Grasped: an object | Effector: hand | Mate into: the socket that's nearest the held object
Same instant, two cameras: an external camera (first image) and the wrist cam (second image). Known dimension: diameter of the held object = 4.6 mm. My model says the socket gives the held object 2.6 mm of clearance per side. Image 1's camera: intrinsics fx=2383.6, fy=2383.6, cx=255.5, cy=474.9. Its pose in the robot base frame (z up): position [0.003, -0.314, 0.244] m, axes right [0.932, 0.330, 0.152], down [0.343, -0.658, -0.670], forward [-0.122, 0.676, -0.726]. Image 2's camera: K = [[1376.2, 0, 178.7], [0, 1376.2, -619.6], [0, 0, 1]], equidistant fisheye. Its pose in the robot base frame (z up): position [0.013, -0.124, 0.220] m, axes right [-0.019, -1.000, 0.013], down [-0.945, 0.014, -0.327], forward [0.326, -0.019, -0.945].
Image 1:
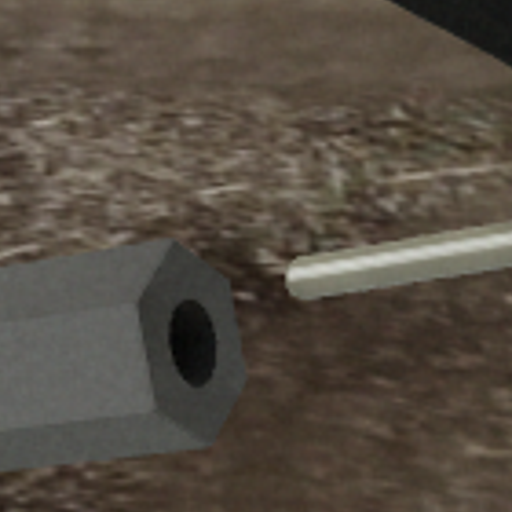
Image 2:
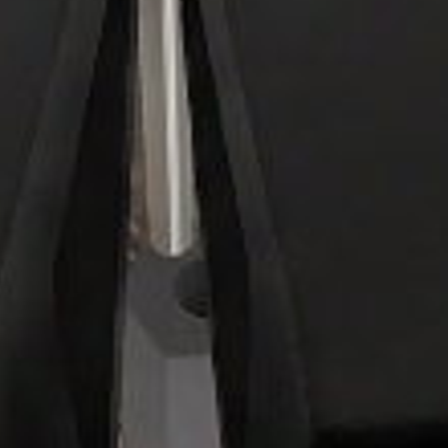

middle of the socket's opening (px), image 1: (193, 342)
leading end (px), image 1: (293, 279)
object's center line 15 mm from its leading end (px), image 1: (417, 259)
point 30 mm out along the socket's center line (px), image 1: (437, 307)
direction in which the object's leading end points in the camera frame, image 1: [-0.86, 0.10, 0.50]
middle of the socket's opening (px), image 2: (217, 287)
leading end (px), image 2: (171, 244)
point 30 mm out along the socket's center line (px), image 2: (219, 113)
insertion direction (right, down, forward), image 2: [0.01, 0.97, 0.26]
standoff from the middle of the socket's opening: 12.1 mm
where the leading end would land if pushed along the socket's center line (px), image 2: (173, 307)
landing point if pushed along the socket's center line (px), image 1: (198, 294)

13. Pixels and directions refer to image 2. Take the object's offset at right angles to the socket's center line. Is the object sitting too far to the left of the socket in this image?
Yes

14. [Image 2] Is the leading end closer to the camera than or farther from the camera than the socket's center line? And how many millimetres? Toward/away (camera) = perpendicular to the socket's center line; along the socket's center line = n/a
3.0 mm closer

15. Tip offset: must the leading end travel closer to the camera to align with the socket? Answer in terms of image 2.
no
